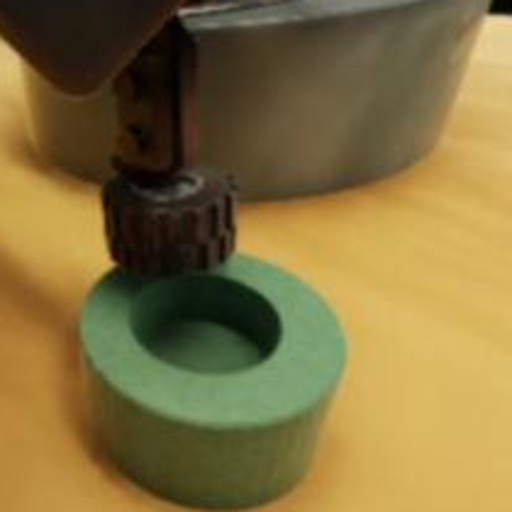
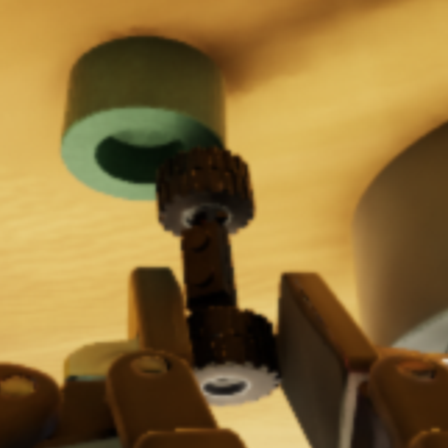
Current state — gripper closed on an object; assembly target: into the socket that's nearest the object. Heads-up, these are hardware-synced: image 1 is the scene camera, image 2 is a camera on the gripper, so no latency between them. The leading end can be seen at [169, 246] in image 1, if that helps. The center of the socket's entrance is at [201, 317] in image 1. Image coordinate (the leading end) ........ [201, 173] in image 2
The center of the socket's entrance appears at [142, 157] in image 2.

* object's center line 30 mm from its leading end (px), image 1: [160, 62]
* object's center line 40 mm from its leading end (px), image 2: [220, 343]
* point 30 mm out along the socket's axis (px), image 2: [136, 278]
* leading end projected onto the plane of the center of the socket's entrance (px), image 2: [202, 157]
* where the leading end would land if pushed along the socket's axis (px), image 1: [168, 267]
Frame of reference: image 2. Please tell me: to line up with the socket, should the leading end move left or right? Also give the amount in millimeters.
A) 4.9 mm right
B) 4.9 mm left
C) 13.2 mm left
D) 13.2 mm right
C
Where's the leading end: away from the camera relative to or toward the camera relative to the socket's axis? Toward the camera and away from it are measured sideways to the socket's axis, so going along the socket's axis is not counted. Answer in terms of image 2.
toward
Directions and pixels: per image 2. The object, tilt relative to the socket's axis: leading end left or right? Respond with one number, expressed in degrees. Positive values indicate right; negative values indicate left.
-5
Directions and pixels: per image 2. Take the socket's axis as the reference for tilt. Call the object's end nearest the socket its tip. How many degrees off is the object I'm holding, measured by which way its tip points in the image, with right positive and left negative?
-5°
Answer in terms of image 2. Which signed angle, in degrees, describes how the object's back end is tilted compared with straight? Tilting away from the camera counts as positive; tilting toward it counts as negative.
-2°
